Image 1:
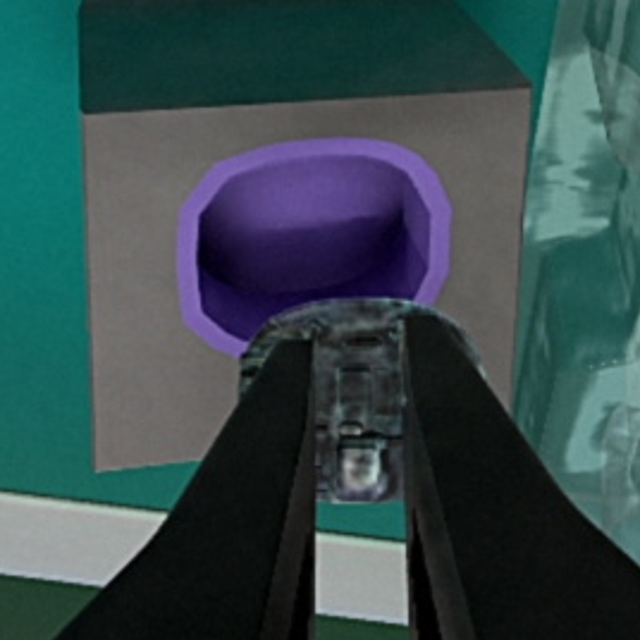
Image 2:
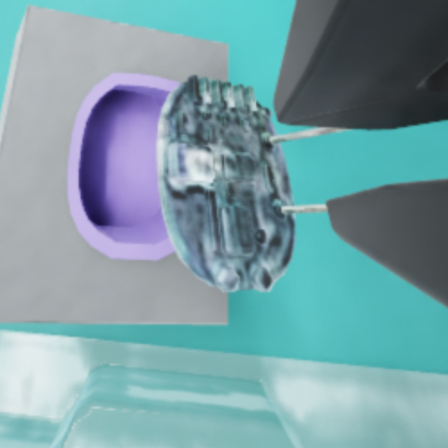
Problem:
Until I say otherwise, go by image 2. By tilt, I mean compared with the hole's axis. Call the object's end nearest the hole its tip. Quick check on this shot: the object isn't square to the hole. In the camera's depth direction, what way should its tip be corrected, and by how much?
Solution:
Away from the camera, 7°
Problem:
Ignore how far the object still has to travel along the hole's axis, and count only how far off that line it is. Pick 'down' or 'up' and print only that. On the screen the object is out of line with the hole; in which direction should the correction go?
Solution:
down
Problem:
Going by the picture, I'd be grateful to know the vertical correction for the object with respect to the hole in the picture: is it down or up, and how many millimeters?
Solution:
Down, 1 mm
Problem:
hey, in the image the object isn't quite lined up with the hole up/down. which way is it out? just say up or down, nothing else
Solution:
up
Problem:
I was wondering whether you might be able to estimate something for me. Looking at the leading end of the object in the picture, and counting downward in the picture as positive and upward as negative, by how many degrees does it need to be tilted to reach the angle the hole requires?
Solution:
-13°
